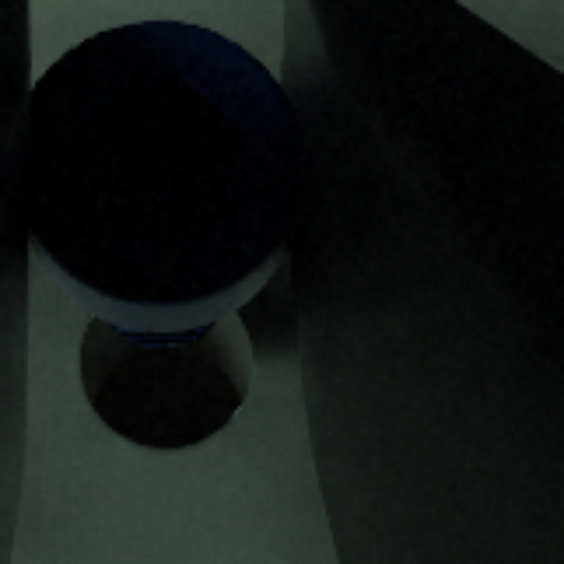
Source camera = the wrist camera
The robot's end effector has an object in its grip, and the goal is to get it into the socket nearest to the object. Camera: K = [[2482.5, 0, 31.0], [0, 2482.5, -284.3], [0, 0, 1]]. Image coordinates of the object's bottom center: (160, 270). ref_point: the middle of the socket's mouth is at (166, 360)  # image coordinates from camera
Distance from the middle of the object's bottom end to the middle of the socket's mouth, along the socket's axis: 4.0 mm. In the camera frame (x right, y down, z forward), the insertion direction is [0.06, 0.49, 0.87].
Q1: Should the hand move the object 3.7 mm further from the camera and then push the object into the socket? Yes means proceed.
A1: No. That move goes the wrong way. Tilt the object's top 7 deg further from the camera, pivoting on its bottom. Move the object 3.7 mm nearer to the camera. Then slide it straight in.
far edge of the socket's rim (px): (163, 277)
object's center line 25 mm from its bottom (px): (158, 172)
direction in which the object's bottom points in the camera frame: [0.05, 0.38, 0.92]
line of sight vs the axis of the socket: 15 deg
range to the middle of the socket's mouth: 13.7 cm
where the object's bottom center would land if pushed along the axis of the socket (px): (161, 292)
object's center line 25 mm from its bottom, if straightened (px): (154, 104)
